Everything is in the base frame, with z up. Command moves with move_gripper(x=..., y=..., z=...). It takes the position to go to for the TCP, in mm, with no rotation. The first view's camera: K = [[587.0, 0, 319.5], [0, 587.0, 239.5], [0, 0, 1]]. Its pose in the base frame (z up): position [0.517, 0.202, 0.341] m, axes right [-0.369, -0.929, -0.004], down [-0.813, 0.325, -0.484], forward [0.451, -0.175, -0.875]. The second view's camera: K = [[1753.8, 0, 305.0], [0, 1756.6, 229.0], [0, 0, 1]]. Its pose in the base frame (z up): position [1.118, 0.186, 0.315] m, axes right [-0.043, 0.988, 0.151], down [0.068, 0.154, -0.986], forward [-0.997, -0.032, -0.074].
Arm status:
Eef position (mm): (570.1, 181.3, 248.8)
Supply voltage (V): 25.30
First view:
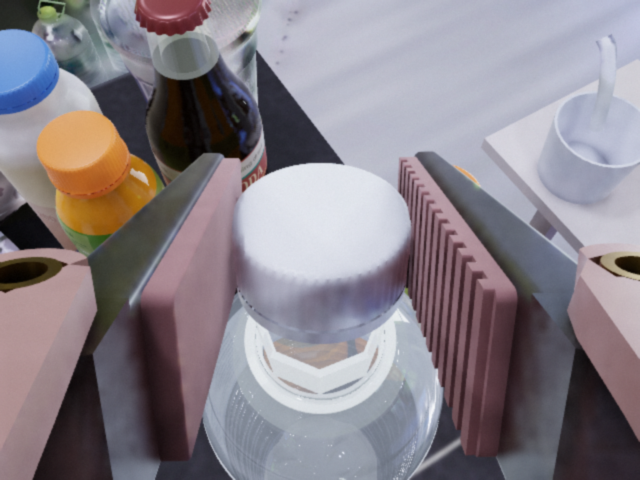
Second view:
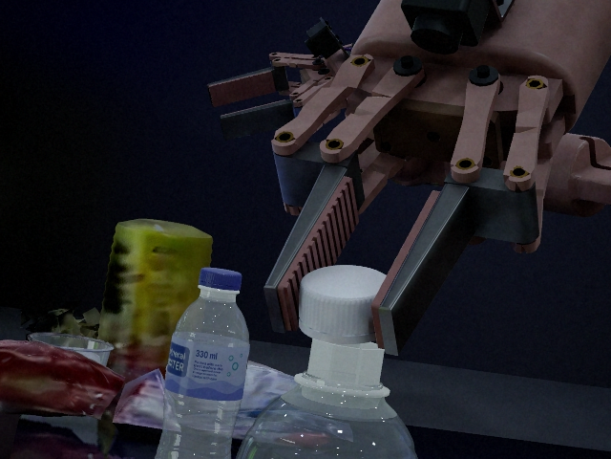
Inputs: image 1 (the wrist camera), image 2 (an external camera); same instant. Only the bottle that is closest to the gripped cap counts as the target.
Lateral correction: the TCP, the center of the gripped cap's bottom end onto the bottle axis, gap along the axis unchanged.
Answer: move_gripper(x=566.3, y=183.0, z=248.8)
